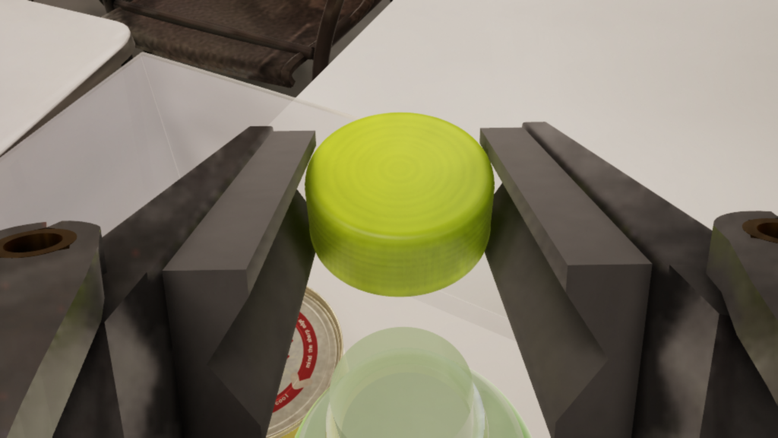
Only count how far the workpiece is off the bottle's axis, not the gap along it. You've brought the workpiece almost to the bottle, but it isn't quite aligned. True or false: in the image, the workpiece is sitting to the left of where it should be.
False
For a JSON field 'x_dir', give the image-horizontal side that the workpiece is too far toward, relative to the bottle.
right
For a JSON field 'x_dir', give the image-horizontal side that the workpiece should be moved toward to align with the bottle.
left
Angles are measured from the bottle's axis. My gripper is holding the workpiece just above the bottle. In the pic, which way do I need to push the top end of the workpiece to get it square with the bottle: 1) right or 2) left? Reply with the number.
2
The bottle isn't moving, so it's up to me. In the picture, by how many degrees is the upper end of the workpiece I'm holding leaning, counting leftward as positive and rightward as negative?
-3°
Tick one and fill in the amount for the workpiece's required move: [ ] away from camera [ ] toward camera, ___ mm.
Toward camera, 18.3 mm
